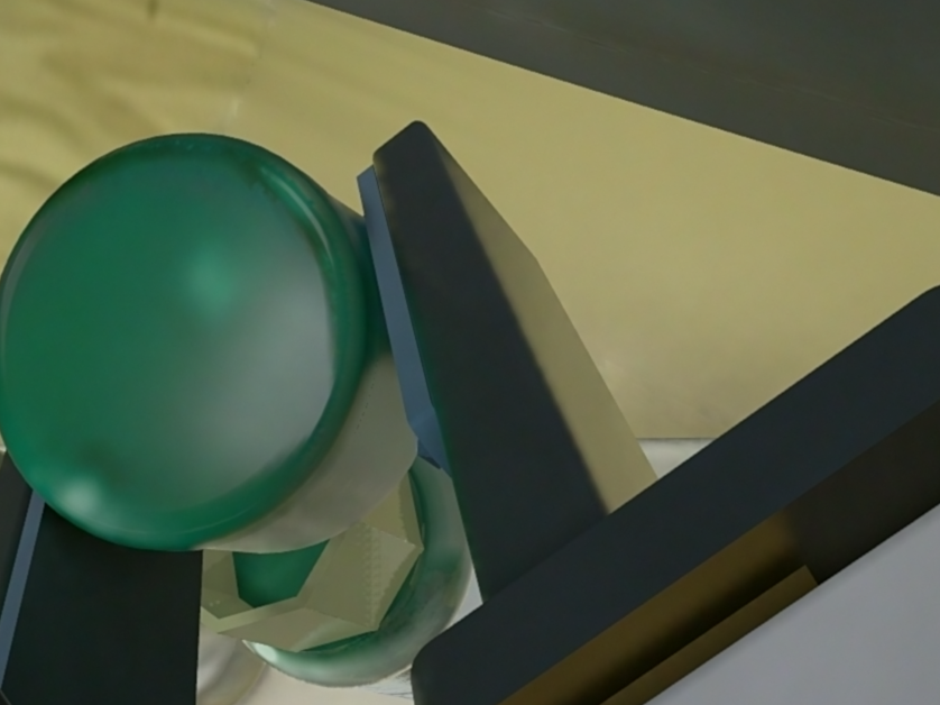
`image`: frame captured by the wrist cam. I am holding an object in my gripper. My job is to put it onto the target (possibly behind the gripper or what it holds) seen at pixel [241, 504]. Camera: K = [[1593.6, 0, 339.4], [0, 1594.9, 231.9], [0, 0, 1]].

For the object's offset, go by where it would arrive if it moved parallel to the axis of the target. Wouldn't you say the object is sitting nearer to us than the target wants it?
Yes
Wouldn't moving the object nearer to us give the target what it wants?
No
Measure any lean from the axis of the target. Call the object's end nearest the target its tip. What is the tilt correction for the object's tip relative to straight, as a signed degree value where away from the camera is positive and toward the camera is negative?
-8°
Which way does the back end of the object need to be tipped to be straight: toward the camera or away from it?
The back end needs to be tipped away from the camera.
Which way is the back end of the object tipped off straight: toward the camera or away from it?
The back end is tipped toward the camera.
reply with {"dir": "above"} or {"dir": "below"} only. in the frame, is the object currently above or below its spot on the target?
{"dir": "above"}
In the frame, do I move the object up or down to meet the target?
down
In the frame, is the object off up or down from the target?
up
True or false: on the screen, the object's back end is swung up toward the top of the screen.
False
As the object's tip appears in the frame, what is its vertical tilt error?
Tip tilted up
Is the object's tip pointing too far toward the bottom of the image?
No
